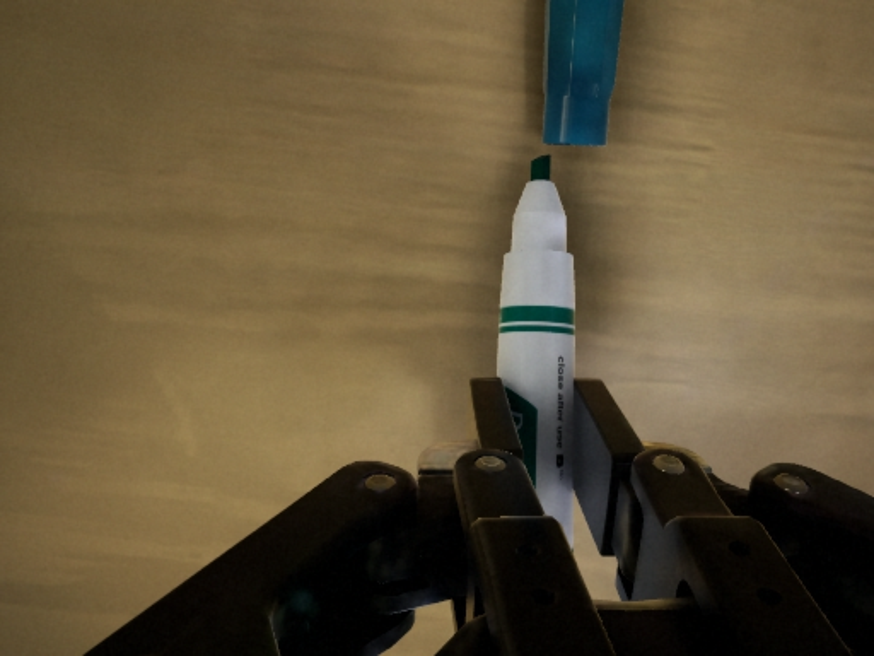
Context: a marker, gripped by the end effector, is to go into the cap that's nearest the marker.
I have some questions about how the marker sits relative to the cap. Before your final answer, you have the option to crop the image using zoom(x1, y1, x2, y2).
zoom(430, 90, 620, 280)
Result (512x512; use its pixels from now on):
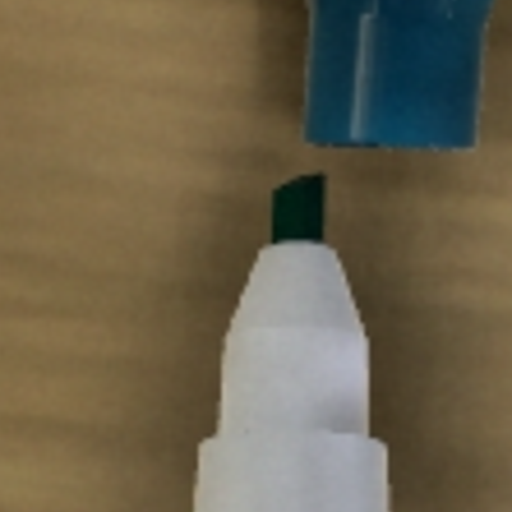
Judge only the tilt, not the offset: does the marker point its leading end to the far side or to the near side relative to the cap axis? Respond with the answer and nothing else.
Far side
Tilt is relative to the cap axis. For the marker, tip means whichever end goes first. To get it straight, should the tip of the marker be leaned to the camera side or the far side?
Lean it 18.4° to the camera side.
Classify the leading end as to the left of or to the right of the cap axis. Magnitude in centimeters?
0.7 cm left
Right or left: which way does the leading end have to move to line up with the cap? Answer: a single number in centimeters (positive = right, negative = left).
+0.7
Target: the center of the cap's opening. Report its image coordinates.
[388, 146]
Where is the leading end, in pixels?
[304, 169]
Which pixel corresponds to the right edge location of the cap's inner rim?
[466, 149]
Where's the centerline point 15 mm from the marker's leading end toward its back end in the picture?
[299, 340]
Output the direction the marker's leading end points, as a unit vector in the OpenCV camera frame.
[0.04, -0.99, 0.10]
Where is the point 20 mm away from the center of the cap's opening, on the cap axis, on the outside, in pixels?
[371, 383]
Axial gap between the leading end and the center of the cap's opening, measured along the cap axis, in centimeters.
0.2 cm
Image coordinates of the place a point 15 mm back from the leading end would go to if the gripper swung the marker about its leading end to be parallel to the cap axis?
[293, 344]
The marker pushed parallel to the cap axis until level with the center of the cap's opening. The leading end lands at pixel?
[305, 144]
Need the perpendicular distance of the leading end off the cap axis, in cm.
0.7
